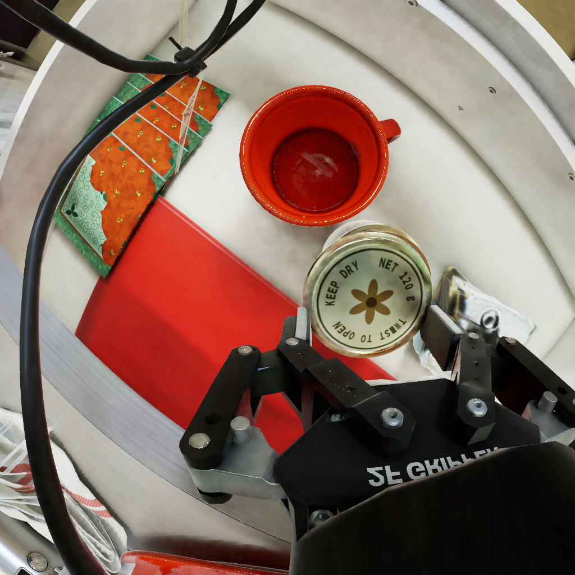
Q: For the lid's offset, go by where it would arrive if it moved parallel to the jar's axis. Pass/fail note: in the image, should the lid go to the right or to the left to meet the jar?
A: To the right
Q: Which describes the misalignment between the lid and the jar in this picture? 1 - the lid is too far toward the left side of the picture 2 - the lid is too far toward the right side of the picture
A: 1
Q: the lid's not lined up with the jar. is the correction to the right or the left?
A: to the right
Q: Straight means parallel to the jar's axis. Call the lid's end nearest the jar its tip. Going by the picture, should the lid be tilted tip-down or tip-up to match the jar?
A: tip-down
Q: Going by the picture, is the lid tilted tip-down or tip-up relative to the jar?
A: tip-up
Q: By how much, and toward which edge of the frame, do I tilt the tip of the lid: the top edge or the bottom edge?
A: 5° toward the bottom edge
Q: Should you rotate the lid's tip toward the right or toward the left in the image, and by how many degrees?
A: Toward the right, 2°
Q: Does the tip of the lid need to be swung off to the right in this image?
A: Yes.
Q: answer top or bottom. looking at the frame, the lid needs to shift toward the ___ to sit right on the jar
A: top
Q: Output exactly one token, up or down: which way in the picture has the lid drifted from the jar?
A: down
